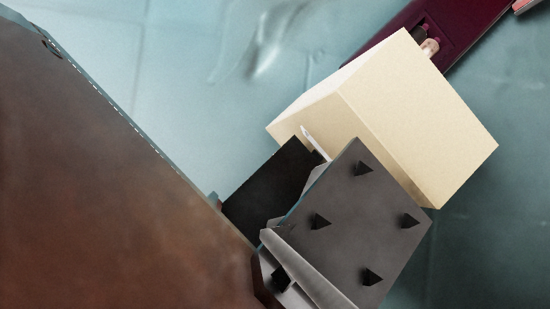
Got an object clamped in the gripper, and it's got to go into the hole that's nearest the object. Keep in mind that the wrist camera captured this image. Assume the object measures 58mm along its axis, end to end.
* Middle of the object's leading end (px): (318, 154)
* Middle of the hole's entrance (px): (326, 156)
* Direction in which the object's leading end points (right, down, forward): [0.70, -0.67, 0.25]
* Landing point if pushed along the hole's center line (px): (320, 152)
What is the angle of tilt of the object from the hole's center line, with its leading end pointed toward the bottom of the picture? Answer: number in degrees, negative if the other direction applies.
-1.1
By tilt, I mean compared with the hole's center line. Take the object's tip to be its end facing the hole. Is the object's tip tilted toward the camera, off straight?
No.
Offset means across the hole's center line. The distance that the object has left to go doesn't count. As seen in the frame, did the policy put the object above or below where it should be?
Above
